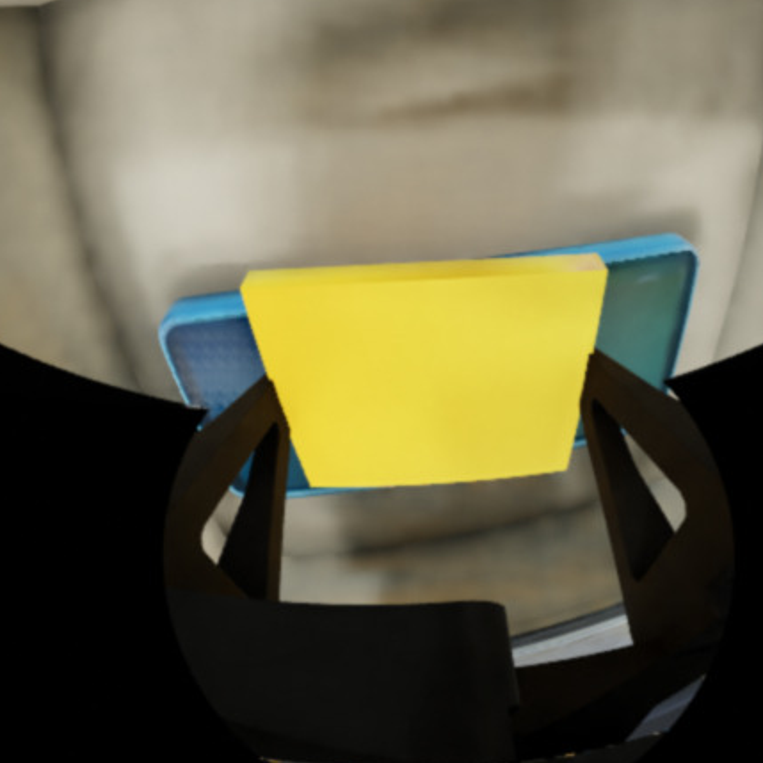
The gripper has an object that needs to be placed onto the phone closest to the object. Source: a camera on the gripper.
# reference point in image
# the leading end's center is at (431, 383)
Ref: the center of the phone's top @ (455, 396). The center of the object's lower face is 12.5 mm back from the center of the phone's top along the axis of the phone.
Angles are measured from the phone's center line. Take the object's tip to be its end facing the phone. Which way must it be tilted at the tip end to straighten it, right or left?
left
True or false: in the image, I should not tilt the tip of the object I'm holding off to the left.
False
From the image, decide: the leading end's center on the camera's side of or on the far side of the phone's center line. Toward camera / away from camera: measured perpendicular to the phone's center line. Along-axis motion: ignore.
camera's side
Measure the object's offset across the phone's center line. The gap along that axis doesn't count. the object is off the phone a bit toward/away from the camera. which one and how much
toward, 19 mm
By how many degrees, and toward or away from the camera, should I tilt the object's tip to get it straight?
2 degrees, away from the camera.
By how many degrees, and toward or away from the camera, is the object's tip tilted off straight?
2 degrees, toward the camera.
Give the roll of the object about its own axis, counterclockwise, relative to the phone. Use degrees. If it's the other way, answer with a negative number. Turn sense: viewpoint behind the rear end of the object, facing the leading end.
-1
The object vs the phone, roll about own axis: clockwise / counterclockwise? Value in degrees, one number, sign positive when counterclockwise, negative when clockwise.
-1
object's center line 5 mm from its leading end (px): (431, 396)
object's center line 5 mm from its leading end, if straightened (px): (434, 395)
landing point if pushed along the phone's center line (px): (423, 355)
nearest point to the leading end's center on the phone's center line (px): (464, 423)
